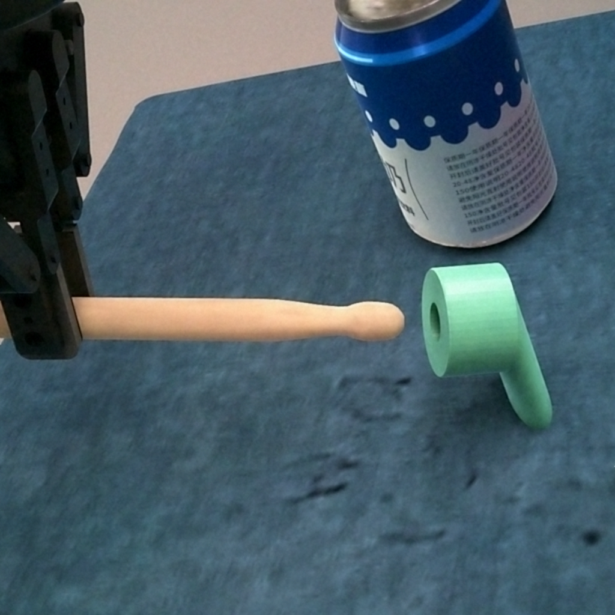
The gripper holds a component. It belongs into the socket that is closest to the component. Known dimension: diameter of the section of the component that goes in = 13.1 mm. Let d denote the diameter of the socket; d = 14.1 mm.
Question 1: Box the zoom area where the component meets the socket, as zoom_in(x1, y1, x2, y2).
zoom_in(220, 210, 460, 450)
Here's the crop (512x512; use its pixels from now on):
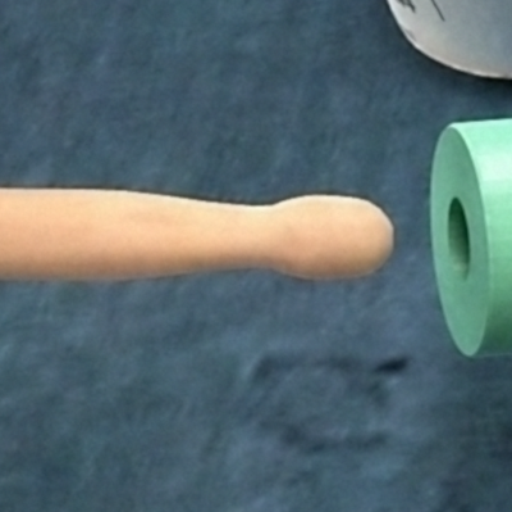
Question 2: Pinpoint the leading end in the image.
(392, 238)
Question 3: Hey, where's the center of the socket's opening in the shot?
(458, 241)
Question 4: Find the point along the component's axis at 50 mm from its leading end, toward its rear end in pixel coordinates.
(79, 234)
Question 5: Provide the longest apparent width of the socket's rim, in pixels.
89 px
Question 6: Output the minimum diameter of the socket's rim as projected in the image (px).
21 px
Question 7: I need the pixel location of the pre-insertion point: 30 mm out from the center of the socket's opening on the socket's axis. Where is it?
(273, 256)
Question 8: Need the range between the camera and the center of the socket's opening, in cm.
43.4 cm
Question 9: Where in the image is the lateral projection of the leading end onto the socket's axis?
(390, 246)
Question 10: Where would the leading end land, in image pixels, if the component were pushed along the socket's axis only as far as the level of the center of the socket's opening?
(461, 232)
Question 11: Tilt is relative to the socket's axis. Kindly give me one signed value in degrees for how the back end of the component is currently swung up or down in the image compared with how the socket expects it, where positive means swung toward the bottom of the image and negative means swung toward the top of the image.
-6°
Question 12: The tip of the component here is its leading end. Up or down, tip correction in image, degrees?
Up 6°
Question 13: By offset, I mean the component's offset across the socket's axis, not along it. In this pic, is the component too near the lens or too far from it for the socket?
Too near
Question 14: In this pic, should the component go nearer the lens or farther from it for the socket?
Farther
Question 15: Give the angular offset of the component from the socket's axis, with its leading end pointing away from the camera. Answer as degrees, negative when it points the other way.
-15
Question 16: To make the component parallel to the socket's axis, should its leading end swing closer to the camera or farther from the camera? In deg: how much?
Farther, 15 degrees
